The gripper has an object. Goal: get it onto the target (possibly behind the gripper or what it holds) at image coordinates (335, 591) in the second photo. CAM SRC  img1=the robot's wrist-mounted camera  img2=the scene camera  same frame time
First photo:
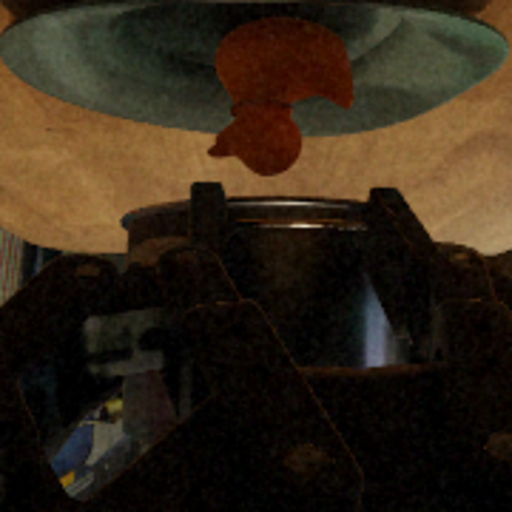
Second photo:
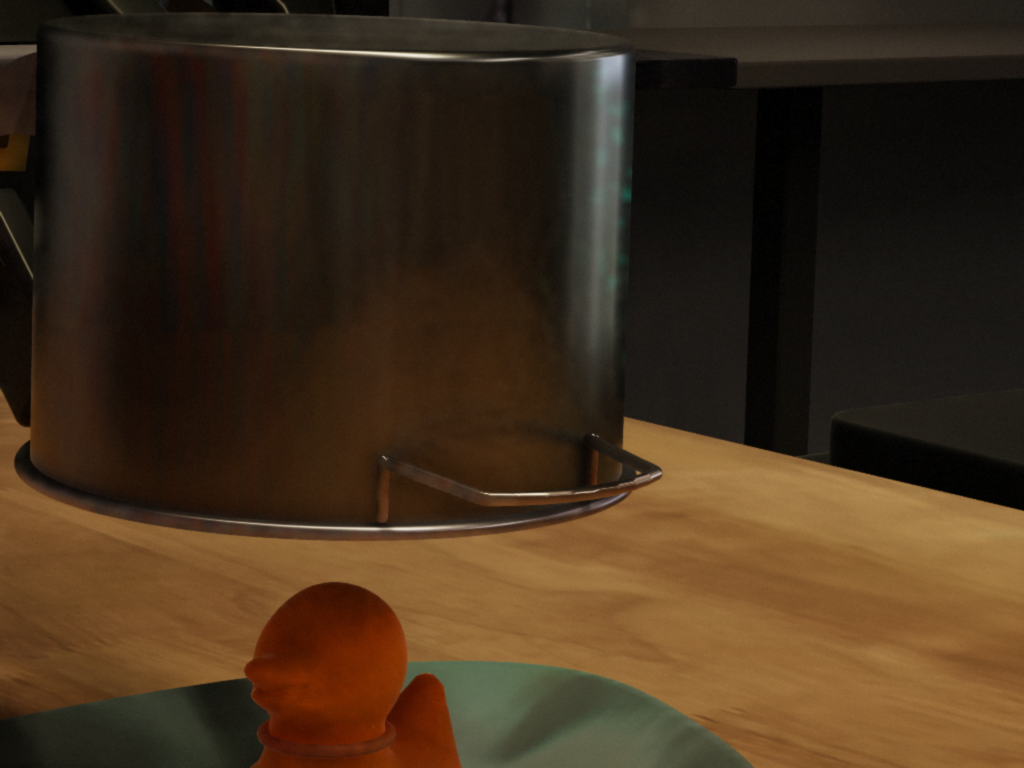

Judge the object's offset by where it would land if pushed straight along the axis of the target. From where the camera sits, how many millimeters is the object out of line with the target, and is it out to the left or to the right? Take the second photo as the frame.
1.5 mm, to the left

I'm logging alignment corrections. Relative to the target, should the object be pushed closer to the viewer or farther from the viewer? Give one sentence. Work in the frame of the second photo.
It should be pushed closer to the viewer.
